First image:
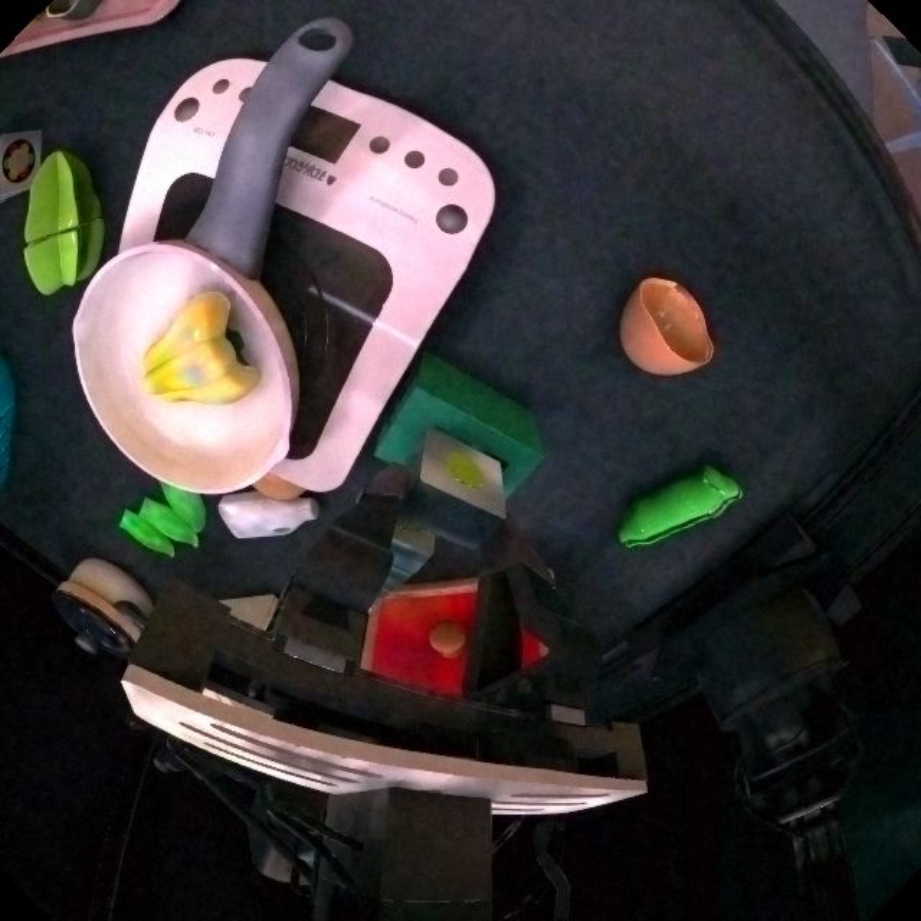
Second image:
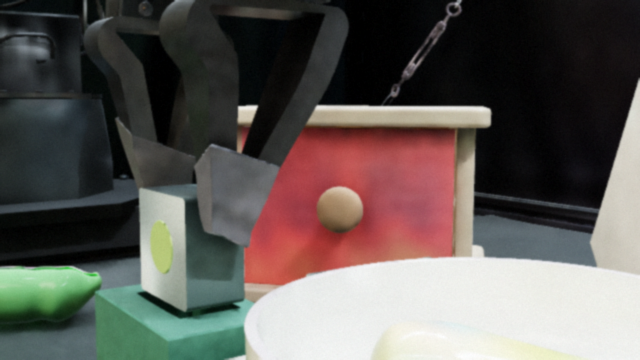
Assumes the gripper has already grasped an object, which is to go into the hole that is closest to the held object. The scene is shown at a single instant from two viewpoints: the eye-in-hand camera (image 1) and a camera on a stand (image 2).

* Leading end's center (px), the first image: [452, 461]
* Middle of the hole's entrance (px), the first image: [461, 462]
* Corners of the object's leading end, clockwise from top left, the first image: [427, 425], [500, 462], [475, 493], [404, 459]
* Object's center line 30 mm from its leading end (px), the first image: [450, 506]
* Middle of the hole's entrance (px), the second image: [186, 299]
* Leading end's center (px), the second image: [191, 295]
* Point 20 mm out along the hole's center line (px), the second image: [185, 244]
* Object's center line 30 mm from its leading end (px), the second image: [189, 211]
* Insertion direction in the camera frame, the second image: [0.00, 0.99, 0.11]
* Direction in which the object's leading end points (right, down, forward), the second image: [0.00, 0.99, 0.11]
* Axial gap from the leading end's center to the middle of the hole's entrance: 3 mm
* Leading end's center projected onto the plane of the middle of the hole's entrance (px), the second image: [191, 303]
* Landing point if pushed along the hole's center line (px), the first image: [452, 457]
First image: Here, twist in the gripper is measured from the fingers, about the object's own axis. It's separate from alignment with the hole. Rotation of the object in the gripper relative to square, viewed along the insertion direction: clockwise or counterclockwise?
Counterclockwise
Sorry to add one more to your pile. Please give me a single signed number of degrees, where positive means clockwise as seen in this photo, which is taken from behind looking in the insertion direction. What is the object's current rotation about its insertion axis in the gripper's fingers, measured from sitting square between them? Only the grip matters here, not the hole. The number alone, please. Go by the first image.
-1.9
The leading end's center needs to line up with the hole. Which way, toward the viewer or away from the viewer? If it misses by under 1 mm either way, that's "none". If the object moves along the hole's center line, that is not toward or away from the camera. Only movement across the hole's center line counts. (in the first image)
Away
